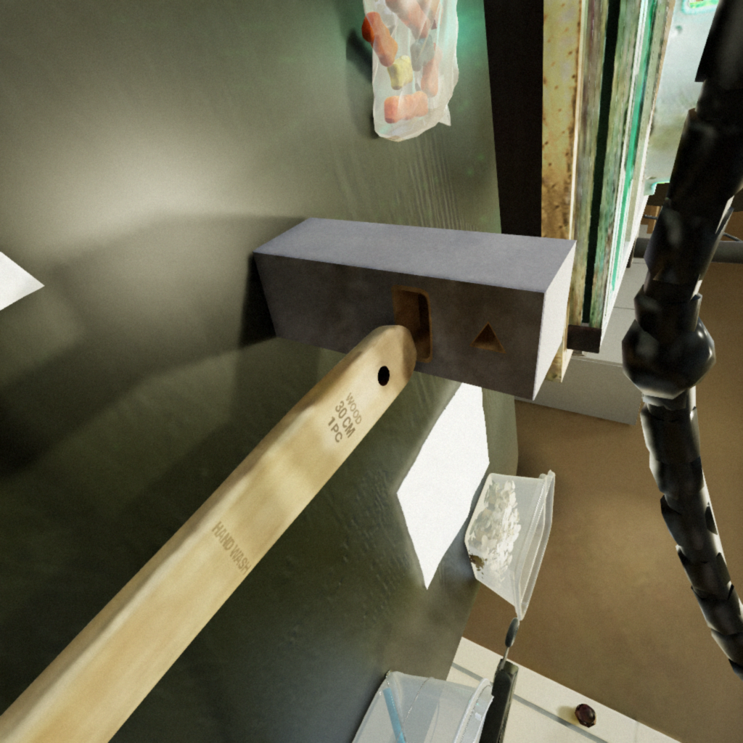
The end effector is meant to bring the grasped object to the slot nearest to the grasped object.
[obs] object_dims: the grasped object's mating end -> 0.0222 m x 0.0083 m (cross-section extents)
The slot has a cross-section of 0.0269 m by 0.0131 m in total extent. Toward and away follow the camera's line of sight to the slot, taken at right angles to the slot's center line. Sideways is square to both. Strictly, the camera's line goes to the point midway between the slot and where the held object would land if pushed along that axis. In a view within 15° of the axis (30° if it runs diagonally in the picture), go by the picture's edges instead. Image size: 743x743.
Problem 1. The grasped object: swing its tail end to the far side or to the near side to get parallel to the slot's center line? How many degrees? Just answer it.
near side, 0.5°

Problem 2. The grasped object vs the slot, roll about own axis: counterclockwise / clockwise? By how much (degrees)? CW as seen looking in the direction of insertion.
counterclockwise, 13.0°

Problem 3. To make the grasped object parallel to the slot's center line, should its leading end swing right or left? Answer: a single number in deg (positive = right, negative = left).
0.8

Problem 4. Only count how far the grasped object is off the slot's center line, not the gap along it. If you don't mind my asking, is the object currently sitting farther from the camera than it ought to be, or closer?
farther

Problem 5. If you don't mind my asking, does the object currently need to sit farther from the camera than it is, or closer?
closer
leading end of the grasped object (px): (405, 340)
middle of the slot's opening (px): (412, 325)
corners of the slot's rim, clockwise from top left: (393, 288), (427, 294), (431, 360), (399, 353)
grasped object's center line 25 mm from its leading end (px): (370, 381)
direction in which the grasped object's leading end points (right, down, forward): [0.50, -0.57, 0.65]
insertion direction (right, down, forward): [0.51, -0.56, 0.65]
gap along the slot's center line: 5 mm
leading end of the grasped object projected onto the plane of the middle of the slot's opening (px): (412, 332)
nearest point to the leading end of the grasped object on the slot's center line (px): (406, 332)
